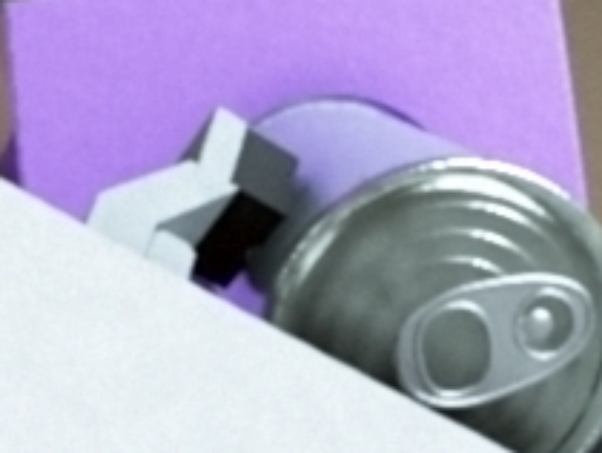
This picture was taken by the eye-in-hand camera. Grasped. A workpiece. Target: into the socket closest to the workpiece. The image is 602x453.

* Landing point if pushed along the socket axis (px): [324, 225]
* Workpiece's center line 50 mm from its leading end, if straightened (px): [327, 213]
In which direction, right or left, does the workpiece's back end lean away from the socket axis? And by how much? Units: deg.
Right, 11 degrees
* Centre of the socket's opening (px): [335, 229]
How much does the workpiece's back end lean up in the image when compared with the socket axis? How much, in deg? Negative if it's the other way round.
-13
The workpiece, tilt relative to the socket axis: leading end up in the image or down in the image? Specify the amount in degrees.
Up, 13 degrees
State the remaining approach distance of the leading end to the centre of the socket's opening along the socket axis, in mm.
Hard to tell when looking along the axis: probably 0 to 11 mm. A look from the side would settle it.
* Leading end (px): [324, 223]
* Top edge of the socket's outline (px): [335, 94]
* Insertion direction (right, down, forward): [-0.07, -0.02, 1.00]
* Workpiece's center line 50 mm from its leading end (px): [383, 284]
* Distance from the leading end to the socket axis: 2.6 mm
